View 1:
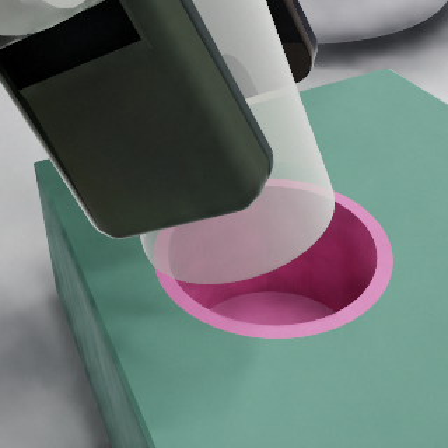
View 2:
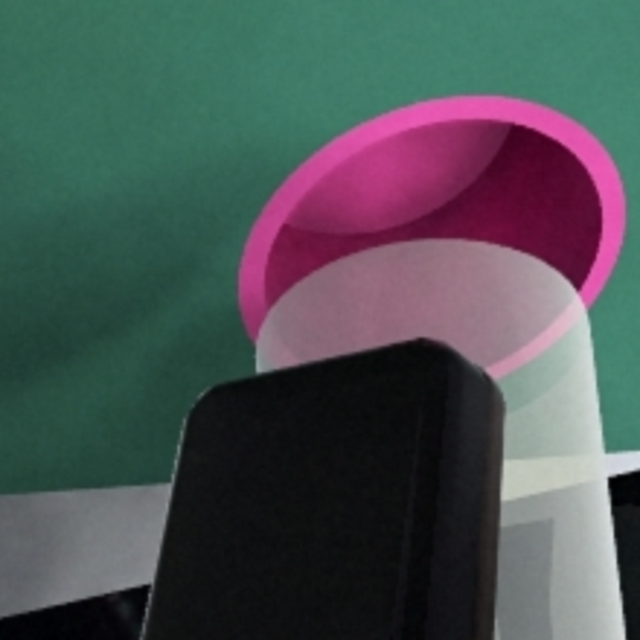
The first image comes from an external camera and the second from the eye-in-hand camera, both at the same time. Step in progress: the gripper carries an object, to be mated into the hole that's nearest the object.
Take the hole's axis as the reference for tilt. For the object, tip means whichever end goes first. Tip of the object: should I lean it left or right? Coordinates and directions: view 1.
Left.
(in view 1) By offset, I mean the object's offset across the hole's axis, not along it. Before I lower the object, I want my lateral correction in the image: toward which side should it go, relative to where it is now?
The right.
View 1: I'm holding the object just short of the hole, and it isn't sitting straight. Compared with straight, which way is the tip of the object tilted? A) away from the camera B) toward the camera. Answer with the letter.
B
